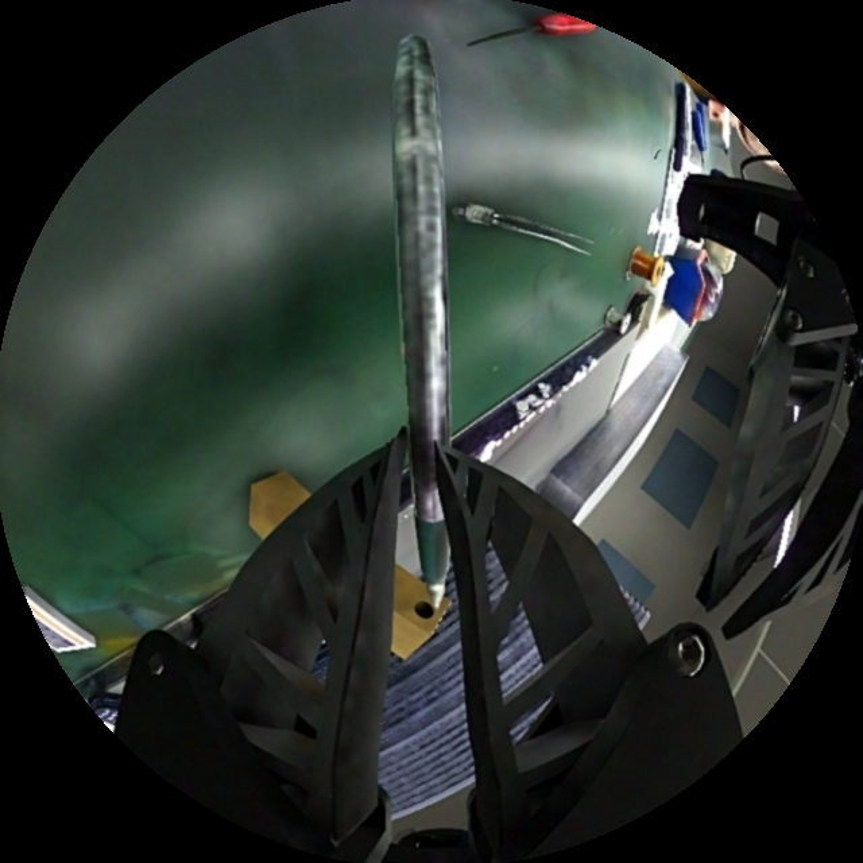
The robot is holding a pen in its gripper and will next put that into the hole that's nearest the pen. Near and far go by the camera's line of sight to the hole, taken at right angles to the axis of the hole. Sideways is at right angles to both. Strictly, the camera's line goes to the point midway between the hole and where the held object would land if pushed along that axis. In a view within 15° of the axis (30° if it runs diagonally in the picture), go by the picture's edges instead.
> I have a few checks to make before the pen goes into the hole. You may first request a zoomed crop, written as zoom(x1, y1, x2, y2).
zoom(360, 520, 500, 660)
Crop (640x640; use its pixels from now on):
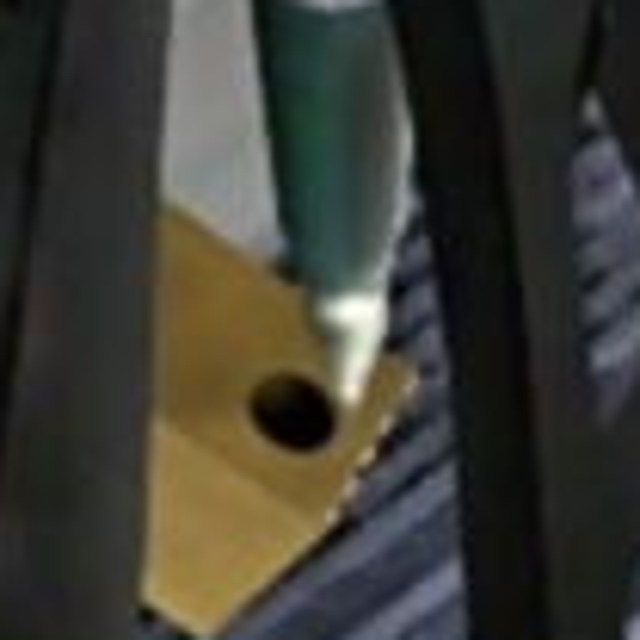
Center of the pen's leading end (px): (350, 407)
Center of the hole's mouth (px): (293, 412)
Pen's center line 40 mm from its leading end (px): (336, 108)
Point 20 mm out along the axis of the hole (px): (391, 297)
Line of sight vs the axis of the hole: 37 degrees
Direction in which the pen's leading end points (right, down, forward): [0.04, 0.90, 0.43]
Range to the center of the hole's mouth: 13.0 cm
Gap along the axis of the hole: 3.1 mm
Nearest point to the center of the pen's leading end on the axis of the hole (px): (307, 396)
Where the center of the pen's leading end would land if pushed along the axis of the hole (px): (336, 423)

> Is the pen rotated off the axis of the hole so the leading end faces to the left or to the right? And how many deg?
Right, 21 degrees

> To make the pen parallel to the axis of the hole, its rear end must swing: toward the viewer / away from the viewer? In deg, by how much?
Away, 15 degrees

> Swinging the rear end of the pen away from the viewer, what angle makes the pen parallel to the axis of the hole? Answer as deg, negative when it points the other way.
15

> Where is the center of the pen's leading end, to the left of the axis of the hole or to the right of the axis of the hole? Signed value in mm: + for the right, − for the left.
3.6

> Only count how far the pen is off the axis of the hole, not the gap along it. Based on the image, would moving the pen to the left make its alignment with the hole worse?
No
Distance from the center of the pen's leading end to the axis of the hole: 4.2 mm
